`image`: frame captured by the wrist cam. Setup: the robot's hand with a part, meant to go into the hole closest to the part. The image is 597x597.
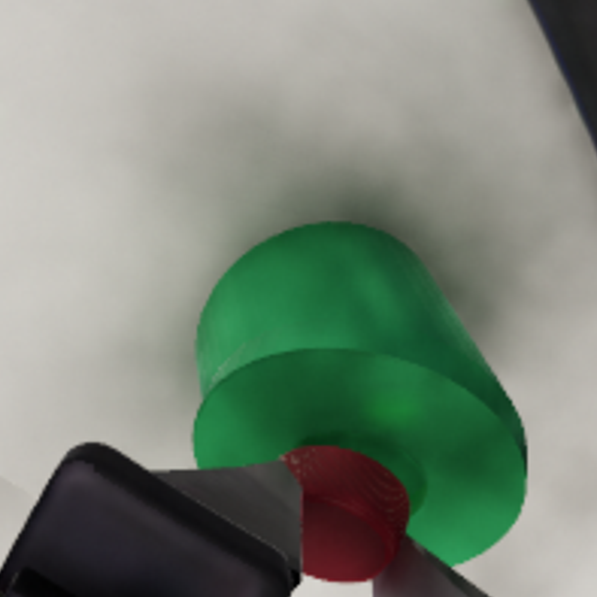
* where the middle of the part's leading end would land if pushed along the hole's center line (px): (349, 454)
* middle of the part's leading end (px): (338, 498)

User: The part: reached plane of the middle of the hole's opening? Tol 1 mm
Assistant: no
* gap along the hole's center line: 12.6 mm

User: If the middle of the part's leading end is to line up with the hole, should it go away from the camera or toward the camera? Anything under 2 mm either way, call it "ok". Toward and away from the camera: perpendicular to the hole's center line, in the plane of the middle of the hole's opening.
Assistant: away

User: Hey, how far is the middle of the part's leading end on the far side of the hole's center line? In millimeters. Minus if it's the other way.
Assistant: -9.1
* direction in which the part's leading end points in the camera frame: [0.19, -0.59, 0.78]
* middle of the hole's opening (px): (354, 482)

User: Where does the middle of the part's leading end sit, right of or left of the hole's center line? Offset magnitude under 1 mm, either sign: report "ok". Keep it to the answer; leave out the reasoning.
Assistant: left
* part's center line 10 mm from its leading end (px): (326, 534)

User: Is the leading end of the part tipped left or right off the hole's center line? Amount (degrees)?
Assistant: right, 3°
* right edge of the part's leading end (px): (409, 518)
